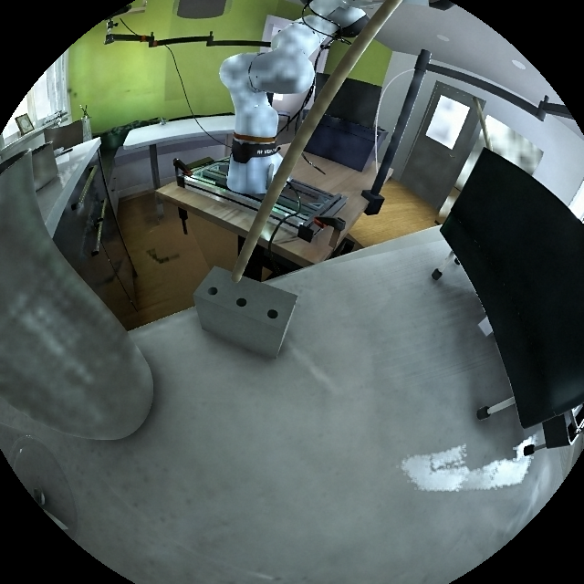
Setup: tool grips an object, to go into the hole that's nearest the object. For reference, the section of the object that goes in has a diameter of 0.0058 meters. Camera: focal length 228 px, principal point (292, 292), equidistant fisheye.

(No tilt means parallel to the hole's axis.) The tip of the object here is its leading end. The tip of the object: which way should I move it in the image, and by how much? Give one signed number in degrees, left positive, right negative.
-17°

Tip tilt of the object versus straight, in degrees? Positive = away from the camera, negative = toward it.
-5°

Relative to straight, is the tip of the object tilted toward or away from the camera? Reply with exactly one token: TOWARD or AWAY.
TOWARD

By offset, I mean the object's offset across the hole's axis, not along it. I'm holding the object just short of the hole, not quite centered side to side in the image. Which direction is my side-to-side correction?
Rightward.

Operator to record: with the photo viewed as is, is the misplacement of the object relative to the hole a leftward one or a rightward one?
Leftward
